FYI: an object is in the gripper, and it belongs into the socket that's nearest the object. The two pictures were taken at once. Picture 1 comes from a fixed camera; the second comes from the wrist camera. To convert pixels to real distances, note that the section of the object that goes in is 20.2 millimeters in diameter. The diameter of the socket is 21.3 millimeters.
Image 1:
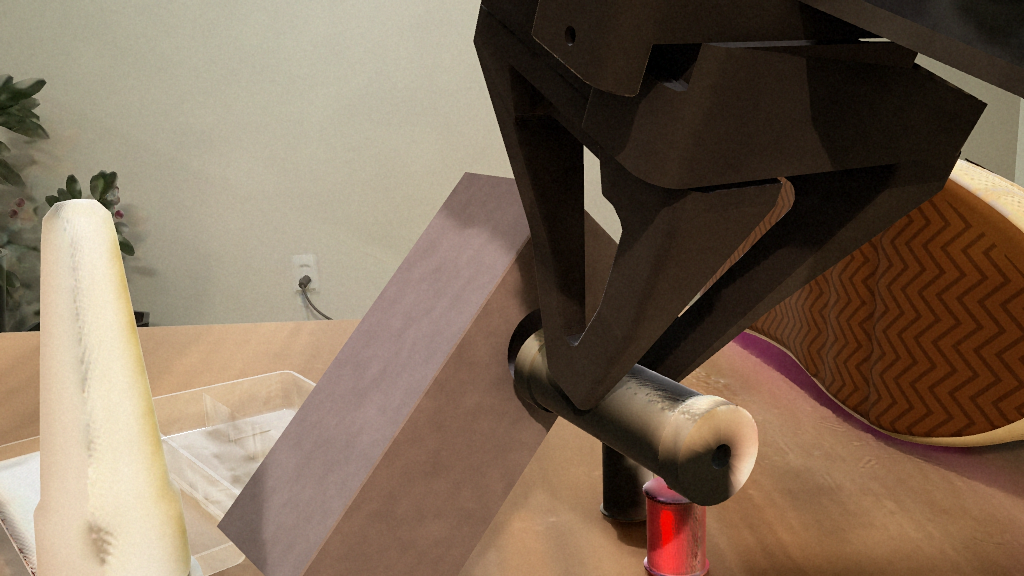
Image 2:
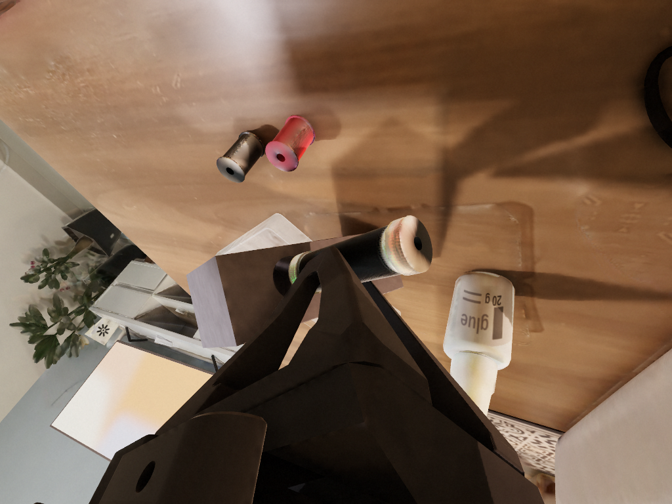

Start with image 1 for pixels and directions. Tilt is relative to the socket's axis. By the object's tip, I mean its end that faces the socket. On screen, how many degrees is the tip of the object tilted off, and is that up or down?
5°, up
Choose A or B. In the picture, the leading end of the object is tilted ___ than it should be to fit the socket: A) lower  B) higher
B
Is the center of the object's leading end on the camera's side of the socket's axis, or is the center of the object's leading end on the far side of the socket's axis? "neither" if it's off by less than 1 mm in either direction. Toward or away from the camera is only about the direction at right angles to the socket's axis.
Camera's side
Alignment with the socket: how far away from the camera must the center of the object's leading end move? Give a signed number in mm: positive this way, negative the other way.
1.3
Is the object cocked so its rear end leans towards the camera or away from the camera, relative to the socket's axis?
Towards
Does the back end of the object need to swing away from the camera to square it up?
Yes
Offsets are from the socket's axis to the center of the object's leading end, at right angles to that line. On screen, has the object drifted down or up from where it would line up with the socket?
Down
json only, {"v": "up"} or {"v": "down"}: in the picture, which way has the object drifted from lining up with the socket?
{"v": "down"}
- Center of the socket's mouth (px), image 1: [542, 349]
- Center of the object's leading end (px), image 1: [548, 364]
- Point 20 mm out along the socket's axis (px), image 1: [594, 367]
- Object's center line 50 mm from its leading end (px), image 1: [680, 435]
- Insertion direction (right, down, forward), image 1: [-0.57, -0.16, 0.80]
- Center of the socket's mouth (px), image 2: [292, 277]
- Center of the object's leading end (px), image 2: [304, 274]
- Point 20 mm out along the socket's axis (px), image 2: [316, 269]
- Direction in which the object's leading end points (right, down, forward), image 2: [-0.70, 0.22, 0.68]
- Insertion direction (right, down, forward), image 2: [-0.62, 0.24, 0.74]
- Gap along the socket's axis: 5.6 mm
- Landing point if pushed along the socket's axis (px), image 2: [298, 276]
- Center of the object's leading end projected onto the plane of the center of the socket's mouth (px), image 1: [534, 359]
